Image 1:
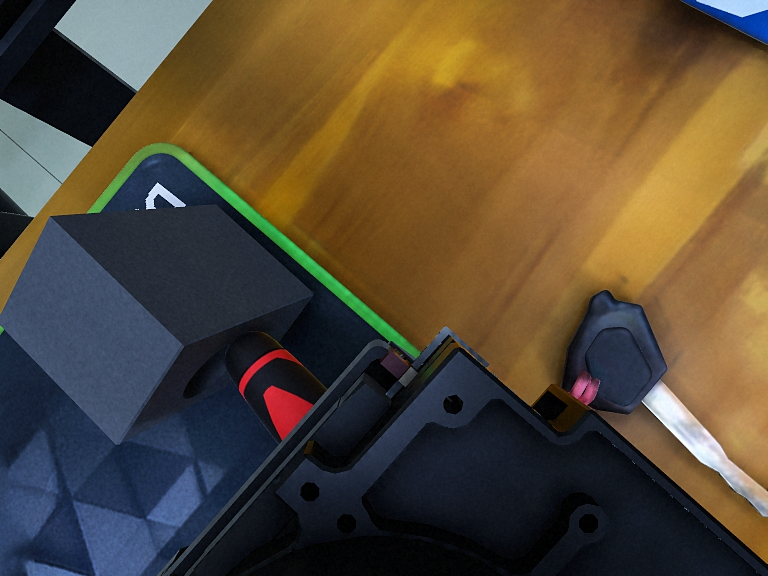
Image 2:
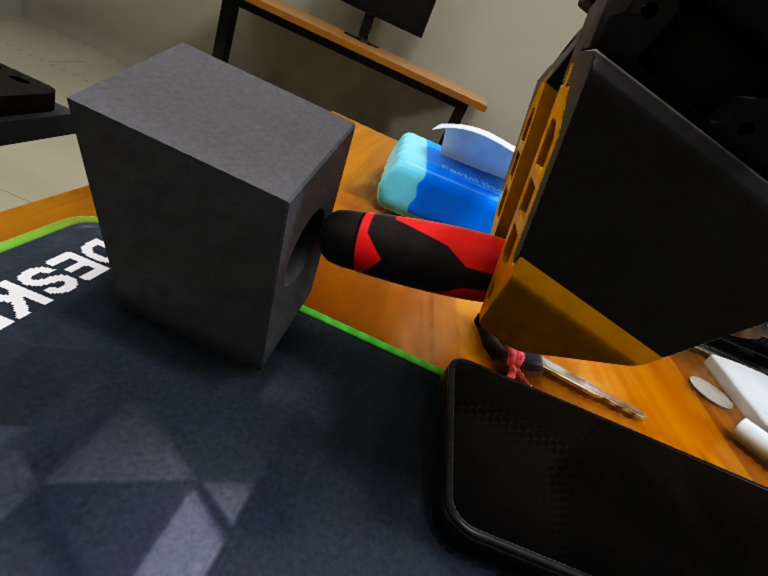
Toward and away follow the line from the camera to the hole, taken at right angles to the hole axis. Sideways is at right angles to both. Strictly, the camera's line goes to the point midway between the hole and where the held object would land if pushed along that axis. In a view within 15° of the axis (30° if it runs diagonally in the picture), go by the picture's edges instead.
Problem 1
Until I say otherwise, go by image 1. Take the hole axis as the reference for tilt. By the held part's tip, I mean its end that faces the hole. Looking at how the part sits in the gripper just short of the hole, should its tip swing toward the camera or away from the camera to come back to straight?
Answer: Its tip should swing 13° toward the camera.
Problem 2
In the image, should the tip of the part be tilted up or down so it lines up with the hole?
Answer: down
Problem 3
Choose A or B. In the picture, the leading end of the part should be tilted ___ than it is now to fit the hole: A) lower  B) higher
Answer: A
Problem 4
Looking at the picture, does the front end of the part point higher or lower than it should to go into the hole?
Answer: higher
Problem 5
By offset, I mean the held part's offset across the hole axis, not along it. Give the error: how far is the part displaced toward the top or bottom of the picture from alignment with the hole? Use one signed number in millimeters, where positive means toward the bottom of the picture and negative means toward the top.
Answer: -10.7 mm
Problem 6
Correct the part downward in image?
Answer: Yes
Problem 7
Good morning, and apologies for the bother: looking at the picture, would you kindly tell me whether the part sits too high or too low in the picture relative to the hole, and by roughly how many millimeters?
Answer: Too high, by 10.7 mm
